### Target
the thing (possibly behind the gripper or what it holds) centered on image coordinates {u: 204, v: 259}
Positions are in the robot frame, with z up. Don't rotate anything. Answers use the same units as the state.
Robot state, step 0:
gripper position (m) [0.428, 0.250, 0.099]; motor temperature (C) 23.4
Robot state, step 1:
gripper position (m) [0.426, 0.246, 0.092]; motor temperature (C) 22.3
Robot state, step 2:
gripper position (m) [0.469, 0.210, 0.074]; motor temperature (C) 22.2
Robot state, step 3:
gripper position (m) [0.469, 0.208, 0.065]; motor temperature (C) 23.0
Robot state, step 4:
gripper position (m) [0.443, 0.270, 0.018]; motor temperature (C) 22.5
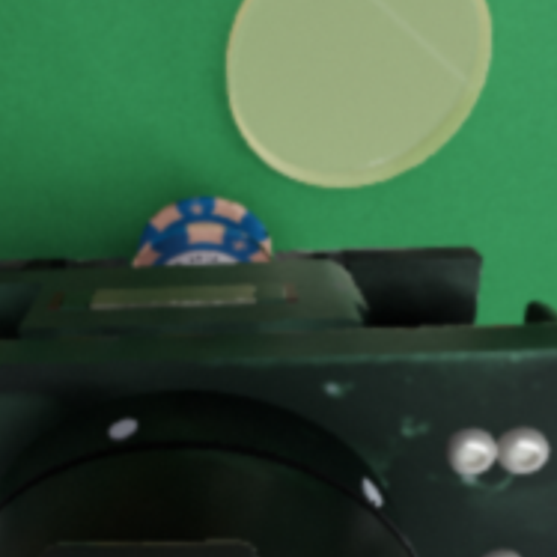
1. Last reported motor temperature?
22.5 C
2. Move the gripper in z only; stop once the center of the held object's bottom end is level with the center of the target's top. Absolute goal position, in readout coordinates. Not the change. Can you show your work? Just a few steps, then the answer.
Now at [0.443, 0.270, 0.018]
Move by [0.000, 0.000, -0.013]
x: 0.443 + 0.000 = 0.443
y: 0.270 + 0.000 = 0.270
z: 0.018 - 0.013 = 0.005
Answer: [0.443, 0.270, 0.005]
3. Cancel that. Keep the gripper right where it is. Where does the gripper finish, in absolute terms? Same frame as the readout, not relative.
[0.443, 0.270, 0.018]
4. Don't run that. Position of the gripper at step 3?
[0.469, 0.208, 0.065]
